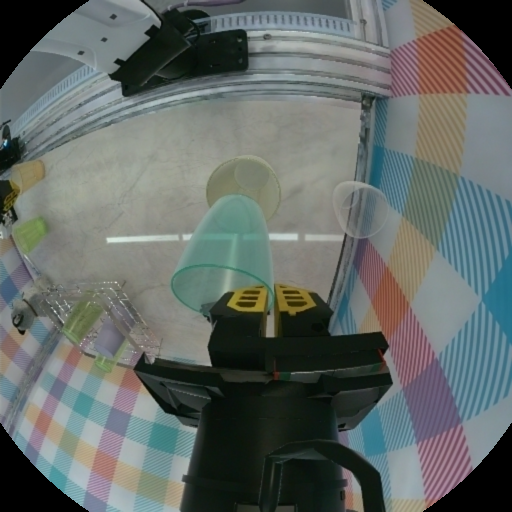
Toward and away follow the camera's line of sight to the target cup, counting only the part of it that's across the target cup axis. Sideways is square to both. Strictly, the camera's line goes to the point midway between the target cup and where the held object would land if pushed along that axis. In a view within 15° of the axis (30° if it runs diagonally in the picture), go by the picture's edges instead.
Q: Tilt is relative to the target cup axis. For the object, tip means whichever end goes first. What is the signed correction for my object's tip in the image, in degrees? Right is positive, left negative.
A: 5°
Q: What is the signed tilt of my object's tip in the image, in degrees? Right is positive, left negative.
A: -5°
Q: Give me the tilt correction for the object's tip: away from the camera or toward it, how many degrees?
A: Away from the camera, 15°
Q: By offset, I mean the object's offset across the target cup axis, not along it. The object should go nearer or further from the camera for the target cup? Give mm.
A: Nearer, 18 mm.
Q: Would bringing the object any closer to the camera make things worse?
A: No
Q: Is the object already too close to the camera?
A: No
